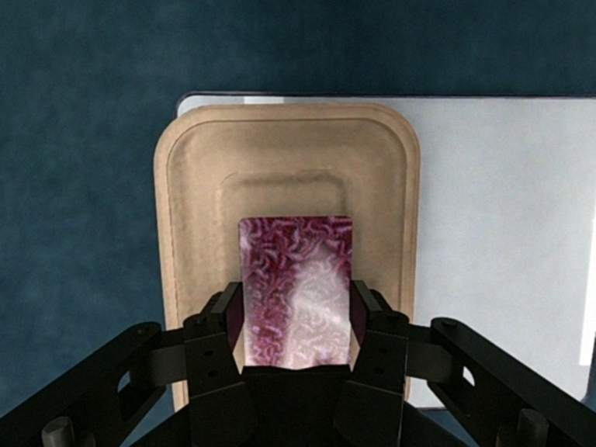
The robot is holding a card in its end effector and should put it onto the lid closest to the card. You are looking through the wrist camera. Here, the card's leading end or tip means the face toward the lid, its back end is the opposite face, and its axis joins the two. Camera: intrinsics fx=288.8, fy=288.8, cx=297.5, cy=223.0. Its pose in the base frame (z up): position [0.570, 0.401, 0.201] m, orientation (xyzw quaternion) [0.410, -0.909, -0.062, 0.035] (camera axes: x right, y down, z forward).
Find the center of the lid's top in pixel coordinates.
[287, 294]
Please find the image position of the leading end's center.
[299, 298]
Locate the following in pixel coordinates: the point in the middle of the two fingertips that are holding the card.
[296, 300]
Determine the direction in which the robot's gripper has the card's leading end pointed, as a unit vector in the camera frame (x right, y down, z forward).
[-0.01, -0.18, 0.98]
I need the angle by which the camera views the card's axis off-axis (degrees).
25
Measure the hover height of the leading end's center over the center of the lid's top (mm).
3.8
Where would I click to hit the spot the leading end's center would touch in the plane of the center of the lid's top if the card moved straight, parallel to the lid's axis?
[299, 295]
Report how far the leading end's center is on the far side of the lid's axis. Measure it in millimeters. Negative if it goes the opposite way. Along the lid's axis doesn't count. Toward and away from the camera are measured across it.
+0.8
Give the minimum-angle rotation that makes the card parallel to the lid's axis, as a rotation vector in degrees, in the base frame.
[1, 1, 0]
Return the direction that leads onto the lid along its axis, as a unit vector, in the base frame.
[0.00, 0.00, -1.00]
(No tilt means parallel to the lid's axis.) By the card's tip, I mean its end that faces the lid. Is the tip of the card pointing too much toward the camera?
Yes
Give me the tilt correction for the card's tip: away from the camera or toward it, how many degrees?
Away from the camera, 2°
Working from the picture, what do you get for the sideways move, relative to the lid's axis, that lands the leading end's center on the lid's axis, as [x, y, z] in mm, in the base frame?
[4.7, 4.0, 0.0]
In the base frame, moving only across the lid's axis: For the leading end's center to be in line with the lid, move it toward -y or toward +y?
+y
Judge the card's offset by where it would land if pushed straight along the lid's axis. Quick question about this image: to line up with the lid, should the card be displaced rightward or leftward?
It should be displaced leftward.
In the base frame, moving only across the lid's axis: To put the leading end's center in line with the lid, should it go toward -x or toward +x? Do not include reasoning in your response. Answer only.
+x
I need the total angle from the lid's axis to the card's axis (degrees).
2
